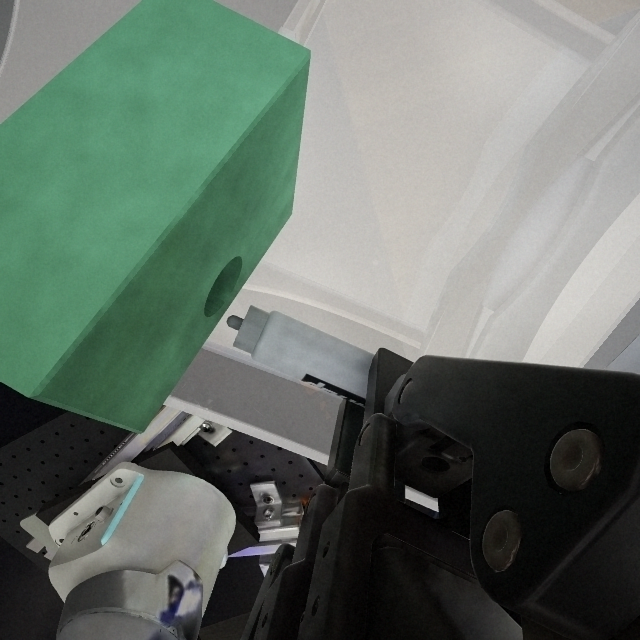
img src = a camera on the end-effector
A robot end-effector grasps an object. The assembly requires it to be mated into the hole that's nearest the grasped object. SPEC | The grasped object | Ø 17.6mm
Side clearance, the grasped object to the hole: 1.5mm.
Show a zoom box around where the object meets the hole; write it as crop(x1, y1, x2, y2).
crop(160, 220, 420, 480)
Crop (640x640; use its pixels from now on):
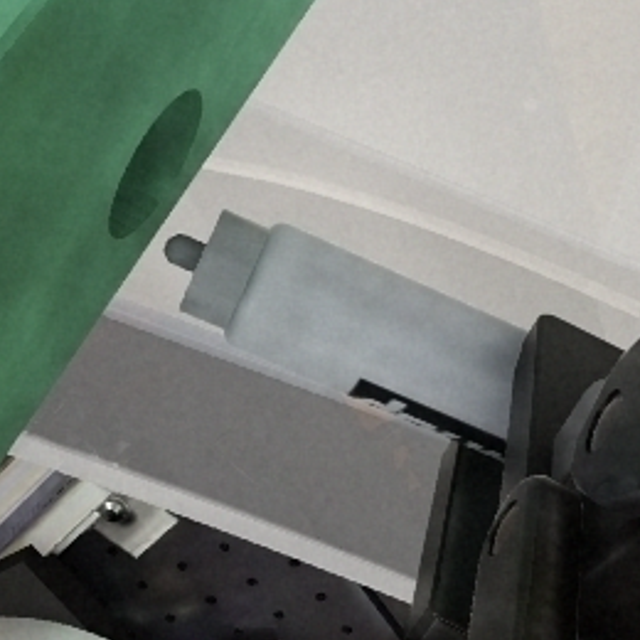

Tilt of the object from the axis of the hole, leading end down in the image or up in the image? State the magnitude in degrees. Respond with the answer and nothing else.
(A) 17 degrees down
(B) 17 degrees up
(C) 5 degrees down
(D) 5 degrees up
C

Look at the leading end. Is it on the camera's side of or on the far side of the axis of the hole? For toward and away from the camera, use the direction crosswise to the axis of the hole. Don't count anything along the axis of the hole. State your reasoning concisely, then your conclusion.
Leading end at [165, 243], hole at [157, 164]
Gap along the axis ≈ 3.6 mm
Pushed straight in, it lands at [141, 230]
Its miss has a component of 18.3 px away from the camera
Scale that way ≈ 2.23 px/mm
Offset = 18.3 / 2.23 = 8.2 mm
So: Far side

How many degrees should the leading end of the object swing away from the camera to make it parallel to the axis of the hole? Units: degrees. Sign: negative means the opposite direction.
11

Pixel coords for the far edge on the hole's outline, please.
[176, 178]

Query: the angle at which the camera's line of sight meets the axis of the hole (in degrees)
74 degrees

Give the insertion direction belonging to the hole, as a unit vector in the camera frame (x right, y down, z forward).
[-0.88, -0.48, 0.05]

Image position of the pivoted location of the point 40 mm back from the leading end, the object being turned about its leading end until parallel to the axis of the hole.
[438, 395]

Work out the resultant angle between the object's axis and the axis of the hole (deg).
12 degrees
